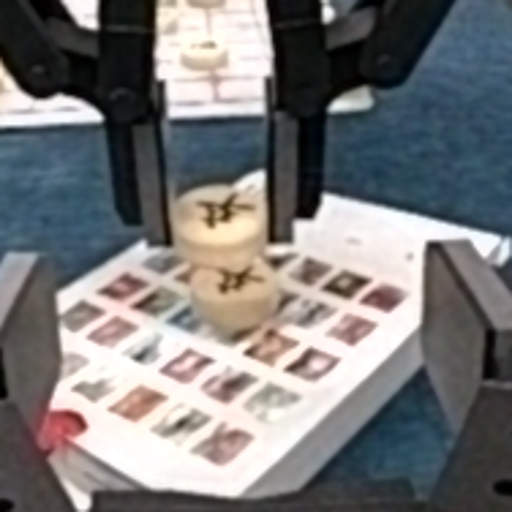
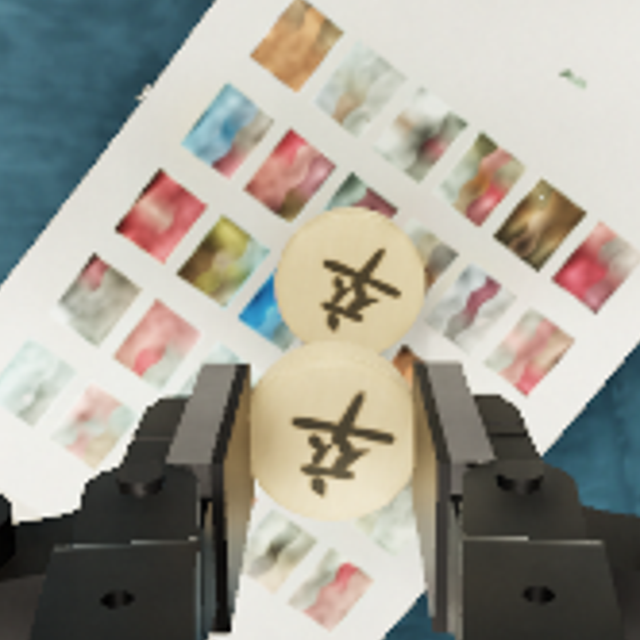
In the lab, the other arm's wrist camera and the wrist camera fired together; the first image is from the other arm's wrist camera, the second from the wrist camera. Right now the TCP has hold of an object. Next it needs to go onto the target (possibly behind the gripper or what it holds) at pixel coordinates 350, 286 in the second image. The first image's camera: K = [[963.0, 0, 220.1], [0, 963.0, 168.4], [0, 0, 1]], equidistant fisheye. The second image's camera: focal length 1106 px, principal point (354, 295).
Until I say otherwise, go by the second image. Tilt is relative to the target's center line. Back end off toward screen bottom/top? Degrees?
Toward screen bottom, 5°
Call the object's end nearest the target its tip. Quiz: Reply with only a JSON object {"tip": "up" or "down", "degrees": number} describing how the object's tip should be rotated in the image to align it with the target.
{"tip": "down", "degrees": 5}
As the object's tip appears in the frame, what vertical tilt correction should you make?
Tip tilted down
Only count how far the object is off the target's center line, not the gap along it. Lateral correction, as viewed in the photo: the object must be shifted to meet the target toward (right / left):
Right
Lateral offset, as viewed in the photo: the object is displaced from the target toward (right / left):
Left
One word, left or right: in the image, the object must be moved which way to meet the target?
right
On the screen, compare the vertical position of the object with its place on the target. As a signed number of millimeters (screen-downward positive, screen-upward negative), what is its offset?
+16.7 mm
